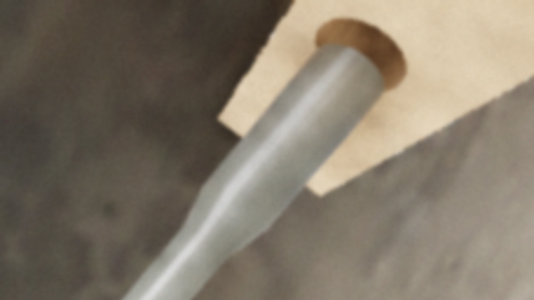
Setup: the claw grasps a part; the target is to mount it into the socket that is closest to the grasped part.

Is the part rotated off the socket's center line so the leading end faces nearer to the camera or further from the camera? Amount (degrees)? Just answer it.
0 degrees
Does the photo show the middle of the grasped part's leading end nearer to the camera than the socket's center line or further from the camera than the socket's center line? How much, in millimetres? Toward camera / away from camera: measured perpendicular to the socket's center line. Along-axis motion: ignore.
3 mm further
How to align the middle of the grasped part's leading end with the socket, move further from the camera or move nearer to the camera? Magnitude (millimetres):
3 mm nearer
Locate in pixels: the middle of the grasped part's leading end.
(346, 75)
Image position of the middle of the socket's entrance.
(358, 56)
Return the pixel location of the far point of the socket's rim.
(340, 79)
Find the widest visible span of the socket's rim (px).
99
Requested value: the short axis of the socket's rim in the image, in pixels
63
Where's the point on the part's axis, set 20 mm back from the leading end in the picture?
(264, 171)
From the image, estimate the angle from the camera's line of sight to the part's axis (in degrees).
63
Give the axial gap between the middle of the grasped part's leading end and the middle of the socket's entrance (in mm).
2
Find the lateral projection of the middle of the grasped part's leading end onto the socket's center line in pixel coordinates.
(351, 65)
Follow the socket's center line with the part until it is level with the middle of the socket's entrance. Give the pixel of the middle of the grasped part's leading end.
(353, 66)
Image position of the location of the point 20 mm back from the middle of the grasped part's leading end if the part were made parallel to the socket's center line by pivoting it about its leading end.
(265, 172)
